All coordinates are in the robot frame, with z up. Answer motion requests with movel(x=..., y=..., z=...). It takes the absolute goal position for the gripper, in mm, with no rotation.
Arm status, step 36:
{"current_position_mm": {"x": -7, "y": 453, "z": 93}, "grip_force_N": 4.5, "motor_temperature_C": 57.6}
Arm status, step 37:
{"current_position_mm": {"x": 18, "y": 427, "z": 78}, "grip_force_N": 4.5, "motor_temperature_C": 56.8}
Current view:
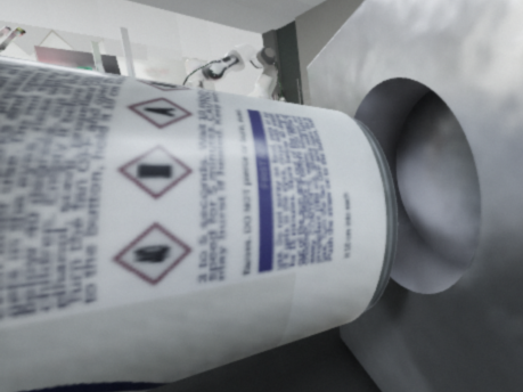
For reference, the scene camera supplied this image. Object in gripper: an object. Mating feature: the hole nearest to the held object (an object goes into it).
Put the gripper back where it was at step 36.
movel(x=-7, y=453, z=93)
